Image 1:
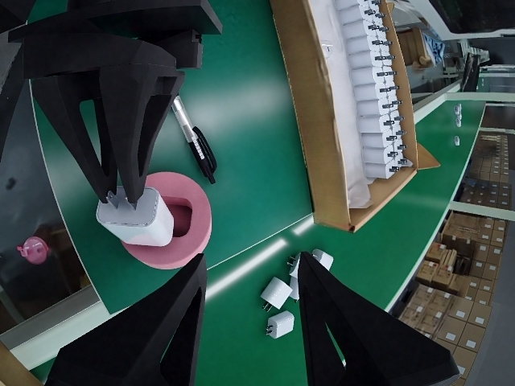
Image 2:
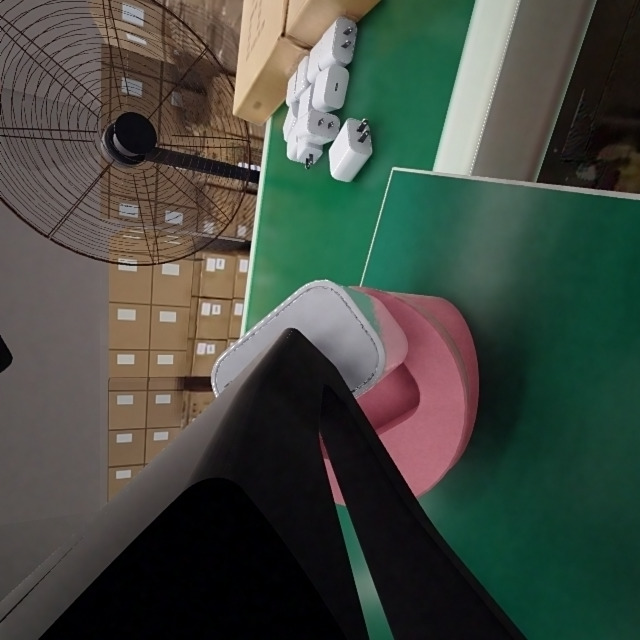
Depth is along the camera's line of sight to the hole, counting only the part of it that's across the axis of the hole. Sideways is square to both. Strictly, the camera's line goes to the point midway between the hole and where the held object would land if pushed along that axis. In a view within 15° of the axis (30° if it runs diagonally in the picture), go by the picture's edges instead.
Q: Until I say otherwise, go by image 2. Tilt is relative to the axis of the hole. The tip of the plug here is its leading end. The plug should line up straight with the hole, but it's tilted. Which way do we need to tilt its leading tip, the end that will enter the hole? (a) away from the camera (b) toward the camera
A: b
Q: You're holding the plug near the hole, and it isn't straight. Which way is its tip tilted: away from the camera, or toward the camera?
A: away
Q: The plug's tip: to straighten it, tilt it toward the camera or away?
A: Toward, by 4°.
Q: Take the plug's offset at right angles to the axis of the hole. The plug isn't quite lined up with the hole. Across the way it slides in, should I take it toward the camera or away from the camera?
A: away
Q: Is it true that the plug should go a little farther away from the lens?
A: Yes
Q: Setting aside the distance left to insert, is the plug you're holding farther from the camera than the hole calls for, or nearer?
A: Nearer
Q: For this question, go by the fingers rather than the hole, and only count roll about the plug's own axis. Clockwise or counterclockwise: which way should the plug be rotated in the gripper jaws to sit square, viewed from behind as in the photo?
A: Clockwise
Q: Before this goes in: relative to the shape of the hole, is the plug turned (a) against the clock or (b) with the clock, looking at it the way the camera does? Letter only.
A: a
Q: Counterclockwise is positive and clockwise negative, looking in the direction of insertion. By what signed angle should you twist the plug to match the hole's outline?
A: -2°
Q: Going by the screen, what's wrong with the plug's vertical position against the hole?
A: It's high
